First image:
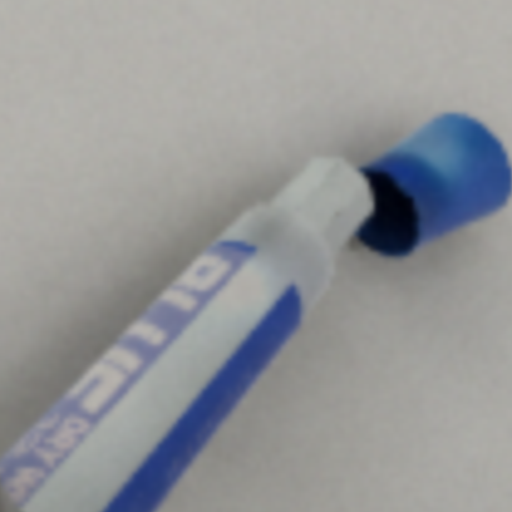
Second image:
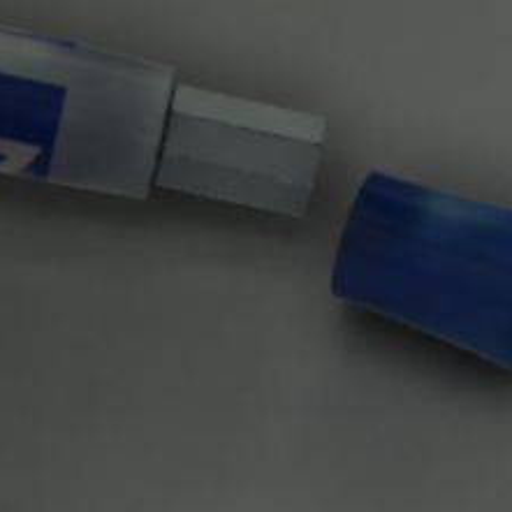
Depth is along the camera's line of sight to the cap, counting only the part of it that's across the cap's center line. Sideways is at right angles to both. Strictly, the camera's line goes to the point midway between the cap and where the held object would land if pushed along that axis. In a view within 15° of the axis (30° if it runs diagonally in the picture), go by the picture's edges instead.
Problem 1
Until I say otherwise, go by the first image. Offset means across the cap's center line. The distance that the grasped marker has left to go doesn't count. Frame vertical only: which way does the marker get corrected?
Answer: Toward the bottom
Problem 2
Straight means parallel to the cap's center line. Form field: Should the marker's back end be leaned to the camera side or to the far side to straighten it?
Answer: The back end should be leaned 9° to the far side.
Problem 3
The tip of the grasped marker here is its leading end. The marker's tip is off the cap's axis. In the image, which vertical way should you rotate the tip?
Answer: Down
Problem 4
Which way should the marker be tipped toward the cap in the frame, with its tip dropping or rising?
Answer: dropping
